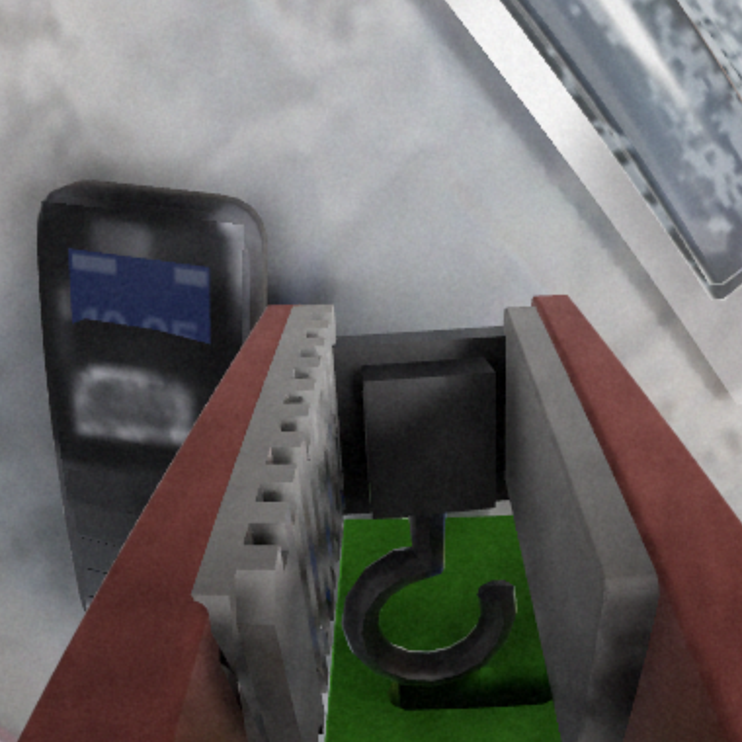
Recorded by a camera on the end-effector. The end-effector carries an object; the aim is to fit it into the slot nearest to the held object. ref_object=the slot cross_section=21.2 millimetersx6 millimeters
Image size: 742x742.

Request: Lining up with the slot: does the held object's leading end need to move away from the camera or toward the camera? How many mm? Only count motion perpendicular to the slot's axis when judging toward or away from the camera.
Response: 0 mm
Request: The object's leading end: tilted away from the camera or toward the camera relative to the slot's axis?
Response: Toward
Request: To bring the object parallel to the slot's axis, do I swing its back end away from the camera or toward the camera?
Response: Toward
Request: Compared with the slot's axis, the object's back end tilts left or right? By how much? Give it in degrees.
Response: Left, 1 degree
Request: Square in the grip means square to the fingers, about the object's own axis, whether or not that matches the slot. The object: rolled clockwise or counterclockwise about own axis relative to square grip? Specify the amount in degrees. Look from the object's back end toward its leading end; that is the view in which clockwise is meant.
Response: Counterclockwise, 6 degrees
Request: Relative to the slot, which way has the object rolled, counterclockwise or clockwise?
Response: Counterclockwise
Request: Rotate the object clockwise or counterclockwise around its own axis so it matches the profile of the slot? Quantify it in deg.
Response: Clockwise, 7 degrees
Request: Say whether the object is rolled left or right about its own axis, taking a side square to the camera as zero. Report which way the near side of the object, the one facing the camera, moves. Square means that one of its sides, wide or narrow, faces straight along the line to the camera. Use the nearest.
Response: Right
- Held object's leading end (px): [432, 681]
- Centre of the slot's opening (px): [473, 687]
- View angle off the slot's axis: 31 degrees
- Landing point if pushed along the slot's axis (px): [432, 688]
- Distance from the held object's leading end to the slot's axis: 5 mm
